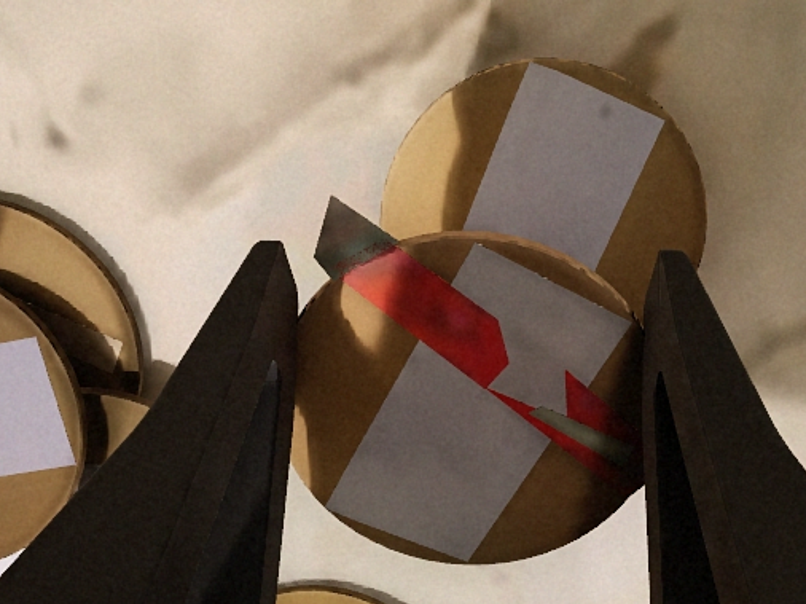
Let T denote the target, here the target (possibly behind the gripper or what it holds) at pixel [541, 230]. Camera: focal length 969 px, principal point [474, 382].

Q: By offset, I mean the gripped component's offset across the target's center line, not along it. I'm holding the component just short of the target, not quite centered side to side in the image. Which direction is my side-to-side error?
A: Leftward.

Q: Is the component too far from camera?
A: Yes

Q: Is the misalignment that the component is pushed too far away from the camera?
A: Yes

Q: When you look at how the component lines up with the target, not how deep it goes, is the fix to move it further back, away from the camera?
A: No

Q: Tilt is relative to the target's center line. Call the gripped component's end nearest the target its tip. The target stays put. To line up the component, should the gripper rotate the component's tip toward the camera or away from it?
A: Rotate the tip 8° away from the camera.

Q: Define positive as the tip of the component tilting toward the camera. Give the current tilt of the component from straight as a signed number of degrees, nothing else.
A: 8
